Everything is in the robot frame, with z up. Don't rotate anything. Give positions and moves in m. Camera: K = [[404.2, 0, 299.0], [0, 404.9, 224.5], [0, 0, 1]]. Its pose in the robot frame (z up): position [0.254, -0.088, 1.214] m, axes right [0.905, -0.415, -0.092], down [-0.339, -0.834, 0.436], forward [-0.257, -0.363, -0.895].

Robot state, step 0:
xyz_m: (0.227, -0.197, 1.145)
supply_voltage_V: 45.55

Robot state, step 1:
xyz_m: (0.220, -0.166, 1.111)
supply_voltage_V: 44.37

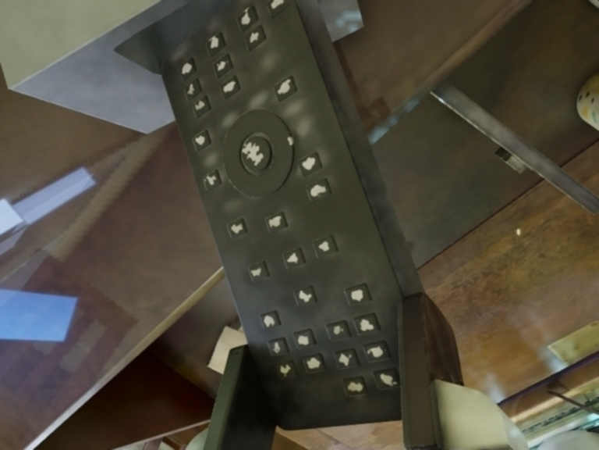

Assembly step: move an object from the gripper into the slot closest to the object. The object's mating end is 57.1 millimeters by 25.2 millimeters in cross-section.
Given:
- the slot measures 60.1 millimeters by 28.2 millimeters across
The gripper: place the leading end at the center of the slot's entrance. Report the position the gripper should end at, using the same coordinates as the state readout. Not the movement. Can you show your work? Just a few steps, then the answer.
Now at (0.220, -0.166, 1.111)
Move by (-0.007, 0.004, 0.003)
x: 0.220 - 0.007 = 0.213
y: -0.166 + 0.004 = -0.162
z: 1.111 + 0.003 = 1.114
So: (0.213, -0.162, 1.114)

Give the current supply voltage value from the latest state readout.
44.37 V

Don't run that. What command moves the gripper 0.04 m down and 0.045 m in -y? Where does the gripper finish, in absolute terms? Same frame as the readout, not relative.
(0.220, -0.211, 1.071)
